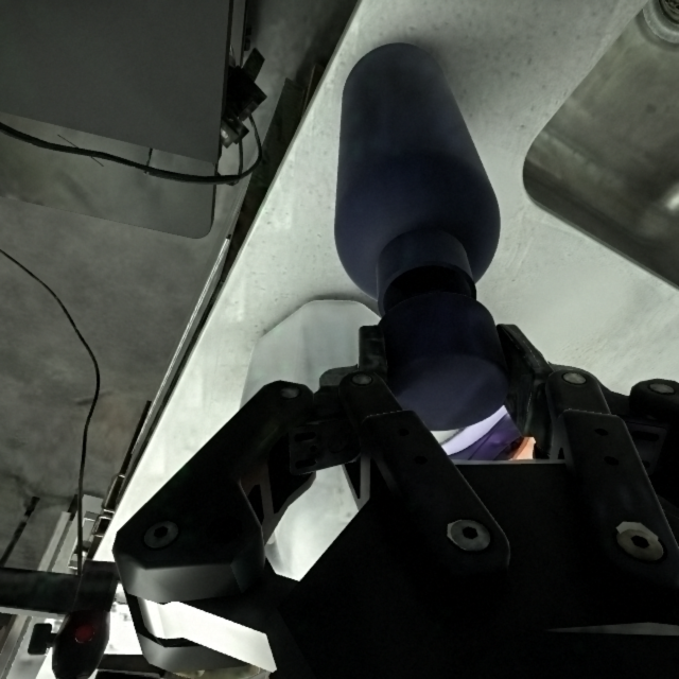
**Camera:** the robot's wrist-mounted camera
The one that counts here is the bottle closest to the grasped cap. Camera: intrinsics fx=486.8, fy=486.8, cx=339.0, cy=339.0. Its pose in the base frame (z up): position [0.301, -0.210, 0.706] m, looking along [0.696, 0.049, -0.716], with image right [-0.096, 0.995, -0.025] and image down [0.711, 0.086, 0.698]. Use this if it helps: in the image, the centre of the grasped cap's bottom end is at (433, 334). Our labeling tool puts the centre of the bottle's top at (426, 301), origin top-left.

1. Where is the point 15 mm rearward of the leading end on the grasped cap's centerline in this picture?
(438, 367)
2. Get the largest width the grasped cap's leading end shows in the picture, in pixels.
121
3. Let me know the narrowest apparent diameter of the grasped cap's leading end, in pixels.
80
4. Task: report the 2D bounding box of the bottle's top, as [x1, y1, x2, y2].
[378, 260, 476, 336]
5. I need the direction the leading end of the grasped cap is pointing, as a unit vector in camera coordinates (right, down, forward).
[0.01, -0.74, 0.68]
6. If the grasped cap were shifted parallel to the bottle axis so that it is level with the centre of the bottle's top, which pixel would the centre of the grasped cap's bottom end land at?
(429, 309)
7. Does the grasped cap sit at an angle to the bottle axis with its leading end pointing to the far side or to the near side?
near side
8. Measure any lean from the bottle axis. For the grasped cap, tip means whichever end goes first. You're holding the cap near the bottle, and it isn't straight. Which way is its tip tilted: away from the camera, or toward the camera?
toward
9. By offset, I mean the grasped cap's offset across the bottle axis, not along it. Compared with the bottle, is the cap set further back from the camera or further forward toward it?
Further back
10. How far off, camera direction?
4.0 mm too far from the camera.
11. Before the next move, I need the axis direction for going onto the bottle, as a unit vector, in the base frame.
[0.00, 0.00, -1.00]
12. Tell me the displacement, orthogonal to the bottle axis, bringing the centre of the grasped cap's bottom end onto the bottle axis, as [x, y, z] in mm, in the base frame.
[-3.6, -1.8, 0.0]
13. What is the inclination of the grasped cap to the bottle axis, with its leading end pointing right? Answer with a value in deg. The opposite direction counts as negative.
0
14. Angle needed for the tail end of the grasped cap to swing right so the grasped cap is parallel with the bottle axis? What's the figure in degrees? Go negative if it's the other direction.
0
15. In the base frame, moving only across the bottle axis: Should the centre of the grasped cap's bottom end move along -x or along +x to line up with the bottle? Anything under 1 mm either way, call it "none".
-x
